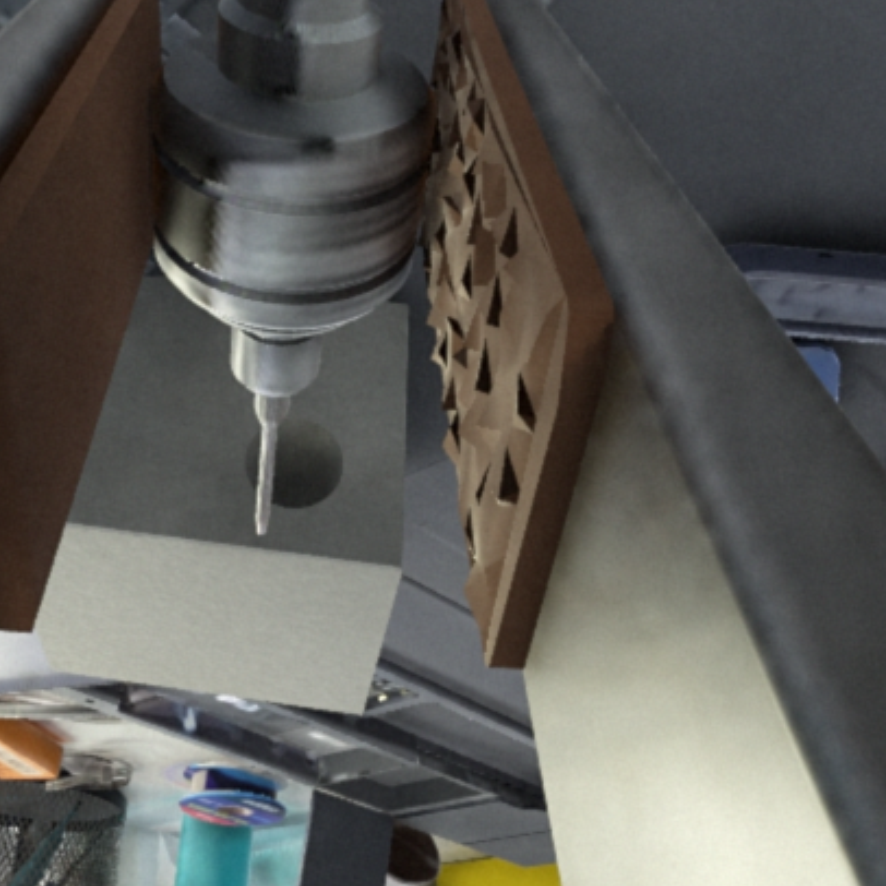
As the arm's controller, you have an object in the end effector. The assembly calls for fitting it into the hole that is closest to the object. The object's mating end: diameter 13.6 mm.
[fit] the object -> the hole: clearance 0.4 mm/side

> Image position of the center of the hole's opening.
(294, 461)
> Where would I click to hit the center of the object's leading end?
(261, 532)
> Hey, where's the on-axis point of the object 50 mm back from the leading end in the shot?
(290, 183)
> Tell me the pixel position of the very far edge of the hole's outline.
(296, 417)
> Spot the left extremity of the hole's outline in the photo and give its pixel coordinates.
(245, 458)
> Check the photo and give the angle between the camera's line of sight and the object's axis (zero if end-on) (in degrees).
37°
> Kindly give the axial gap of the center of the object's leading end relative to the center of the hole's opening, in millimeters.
15 mm
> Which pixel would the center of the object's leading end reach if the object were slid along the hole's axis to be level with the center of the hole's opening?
(259, 585)
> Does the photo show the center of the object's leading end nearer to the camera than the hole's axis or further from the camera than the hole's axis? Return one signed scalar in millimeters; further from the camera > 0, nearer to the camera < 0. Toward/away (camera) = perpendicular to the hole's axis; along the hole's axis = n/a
-18
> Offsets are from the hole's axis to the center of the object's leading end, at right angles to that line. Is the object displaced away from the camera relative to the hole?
No
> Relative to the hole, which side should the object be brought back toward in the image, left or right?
Right
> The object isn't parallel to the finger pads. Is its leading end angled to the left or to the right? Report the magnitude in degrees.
Left, 2°
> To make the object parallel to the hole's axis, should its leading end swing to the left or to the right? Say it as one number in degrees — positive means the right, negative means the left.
1
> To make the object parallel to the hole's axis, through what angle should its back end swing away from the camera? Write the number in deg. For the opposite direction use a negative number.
-12
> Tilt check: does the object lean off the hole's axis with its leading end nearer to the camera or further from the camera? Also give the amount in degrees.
Nearer, 12°
